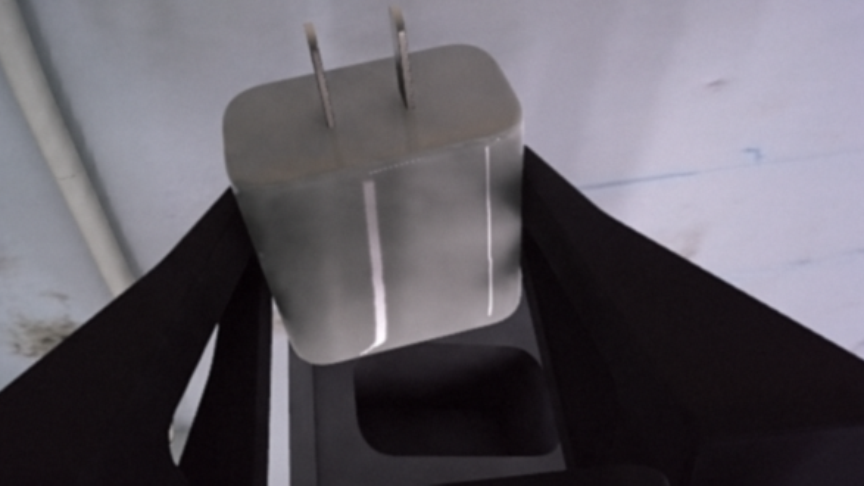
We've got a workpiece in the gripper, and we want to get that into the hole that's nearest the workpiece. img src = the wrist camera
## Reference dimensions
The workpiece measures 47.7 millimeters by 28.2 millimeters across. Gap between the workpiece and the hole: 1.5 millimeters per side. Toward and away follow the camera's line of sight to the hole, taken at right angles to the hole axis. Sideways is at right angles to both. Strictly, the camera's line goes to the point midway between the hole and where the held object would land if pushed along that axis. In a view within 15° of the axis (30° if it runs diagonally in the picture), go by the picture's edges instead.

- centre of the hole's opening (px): [457, 396]
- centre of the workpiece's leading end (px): [400, 295]
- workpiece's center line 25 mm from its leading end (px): [385, 210]
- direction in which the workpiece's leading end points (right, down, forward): [0.10, 0.70, 0.71]
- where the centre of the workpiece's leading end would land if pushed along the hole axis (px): [369, 380]
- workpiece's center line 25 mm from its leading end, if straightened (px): [431, 209]

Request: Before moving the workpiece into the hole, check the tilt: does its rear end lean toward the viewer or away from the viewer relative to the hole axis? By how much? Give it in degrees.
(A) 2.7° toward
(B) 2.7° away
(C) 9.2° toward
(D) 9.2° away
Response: C

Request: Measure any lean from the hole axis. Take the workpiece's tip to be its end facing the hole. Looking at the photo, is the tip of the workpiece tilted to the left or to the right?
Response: To the right.

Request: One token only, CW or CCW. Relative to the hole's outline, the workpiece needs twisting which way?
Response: CW

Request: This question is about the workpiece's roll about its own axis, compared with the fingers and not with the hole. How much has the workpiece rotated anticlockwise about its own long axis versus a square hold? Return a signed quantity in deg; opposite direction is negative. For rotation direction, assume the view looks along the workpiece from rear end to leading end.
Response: +8.6
